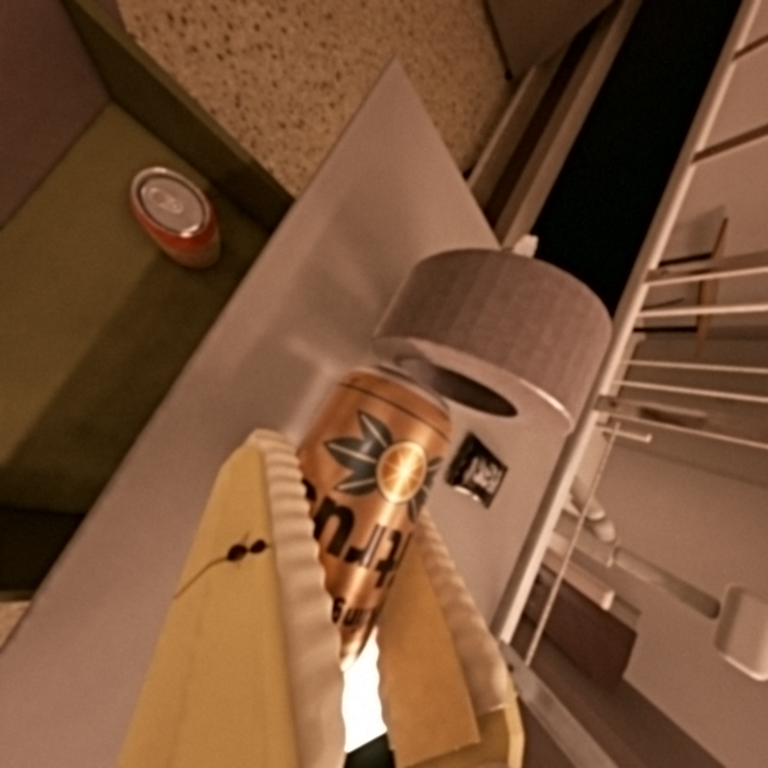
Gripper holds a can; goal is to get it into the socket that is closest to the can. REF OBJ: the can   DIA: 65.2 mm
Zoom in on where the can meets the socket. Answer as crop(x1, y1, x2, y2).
crop(260, 320, 620, 680)
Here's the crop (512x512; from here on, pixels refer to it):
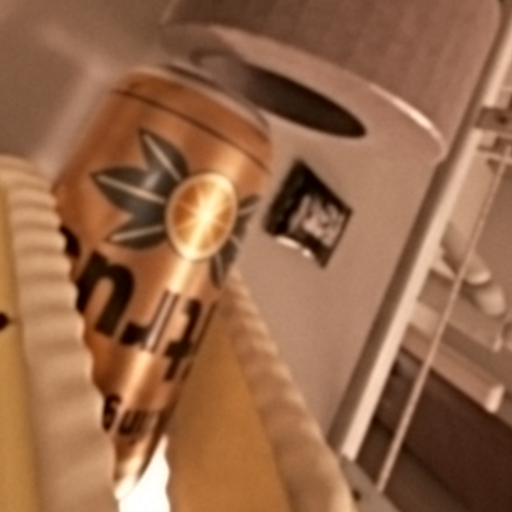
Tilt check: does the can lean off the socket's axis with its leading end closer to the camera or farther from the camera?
Farther
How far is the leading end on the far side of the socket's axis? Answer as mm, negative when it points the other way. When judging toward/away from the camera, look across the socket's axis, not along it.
-7
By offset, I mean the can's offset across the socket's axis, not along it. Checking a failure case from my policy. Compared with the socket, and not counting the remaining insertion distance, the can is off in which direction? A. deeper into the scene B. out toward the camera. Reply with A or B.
B
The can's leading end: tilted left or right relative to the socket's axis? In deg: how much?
Left, 1°
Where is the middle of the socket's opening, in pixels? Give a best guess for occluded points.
[275, 99]
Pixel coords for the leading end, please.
[203, 100]
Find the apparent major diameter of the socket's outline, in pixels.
180 px
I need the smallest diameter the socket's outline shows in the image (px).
41 px
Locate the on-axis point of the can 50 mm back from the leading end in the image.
[139, 226]
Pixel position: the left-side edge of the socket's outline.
[200, 64]
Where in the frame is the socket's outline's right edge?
[358, 138]
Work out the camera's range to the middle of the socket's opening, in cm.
13.4 cm
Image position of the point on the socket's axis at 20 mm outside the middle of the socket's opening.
[253, 145]
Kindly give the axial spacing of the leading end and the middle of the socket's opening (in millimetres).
14 mm
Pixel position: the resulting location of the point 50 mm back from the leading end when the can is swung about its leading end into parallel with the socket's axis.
[140, 222]
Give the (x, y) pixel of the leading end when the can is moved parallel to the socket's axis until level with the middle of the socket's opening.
[219, 68]
